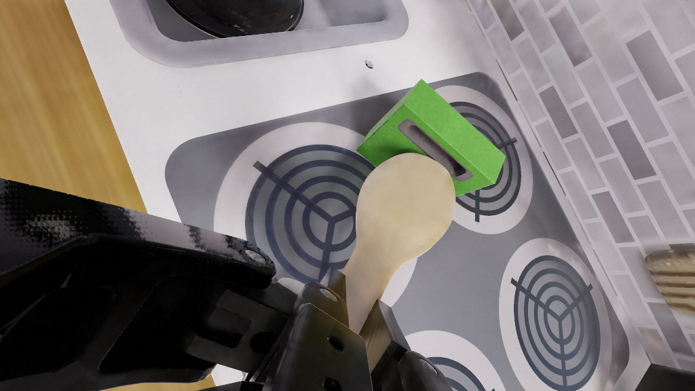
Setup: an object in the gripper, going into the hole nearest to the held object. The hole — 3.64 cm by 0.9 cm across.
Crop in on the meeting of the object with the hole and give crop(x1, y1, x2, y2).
crop(220, 30, 530, 340)
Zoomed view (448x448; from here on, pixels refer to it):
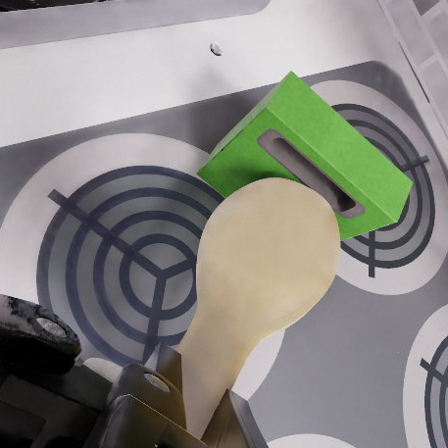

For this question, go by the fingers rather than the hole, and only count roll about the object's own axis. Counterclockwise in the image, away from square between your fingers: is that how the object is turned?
Yes

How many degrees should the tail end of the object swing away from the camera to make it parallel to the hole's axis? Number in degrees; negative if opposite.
-1.4

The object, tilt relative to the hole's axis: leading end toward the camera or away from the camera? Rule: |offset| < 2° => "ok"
ok

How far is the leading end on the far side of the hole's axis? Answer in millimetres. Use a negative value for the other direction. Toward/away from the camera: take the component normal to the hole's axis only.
+6.6

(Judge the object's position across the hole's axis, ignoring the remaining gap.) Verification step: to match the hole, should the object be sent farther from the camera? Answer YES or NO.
NO

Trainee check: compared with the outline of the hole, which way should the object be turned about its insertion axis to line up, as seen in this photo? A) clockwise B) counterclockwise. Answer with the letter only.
A

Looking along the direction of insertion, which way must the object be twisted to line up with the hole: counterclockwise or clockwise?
clockwise

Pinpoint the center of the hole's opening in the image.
(311, 176)

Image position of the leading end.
(302, 187)

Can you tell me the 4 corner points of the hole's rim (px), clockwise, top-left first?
(263, 147), (279, 134), (359, 205), (339, 213)

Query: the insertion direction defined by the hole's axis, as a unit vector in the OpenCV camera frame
[0.51, -0.75, 0.42]

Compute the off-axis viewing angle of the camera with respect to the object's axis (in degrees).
52.5°

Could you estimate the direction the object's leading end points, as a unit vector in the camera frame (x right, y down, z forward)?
[0.51, -0.77, 0.40]

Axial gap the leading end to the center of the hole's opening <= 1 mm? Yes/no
yes

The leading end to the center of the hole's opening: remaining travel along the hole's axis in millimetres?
0.6 mm

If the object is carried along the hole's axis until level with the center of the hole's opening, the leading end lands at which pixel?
(303, 186)

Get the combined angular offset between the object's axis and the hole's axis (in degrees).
1.4°
